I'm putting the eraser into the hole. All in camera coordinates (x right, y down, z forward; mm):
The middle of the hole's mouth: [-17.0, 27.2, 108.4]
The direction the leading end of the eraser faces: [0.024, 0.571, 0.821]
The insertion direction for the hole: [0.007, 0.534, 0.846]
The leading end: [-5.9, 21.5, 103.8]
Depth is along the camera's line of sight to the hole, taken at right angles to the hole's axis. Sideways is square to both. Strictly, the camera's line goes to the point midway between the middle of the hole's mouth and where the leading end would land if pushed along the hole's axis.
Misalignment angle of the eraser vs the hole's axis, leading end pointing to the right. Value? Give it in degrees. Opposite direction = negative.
0
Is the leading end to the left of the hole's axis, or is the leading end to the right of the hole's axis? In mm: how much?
right, 11.3 mm
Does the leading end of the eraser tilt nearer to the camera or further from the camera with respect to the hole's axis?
nearer
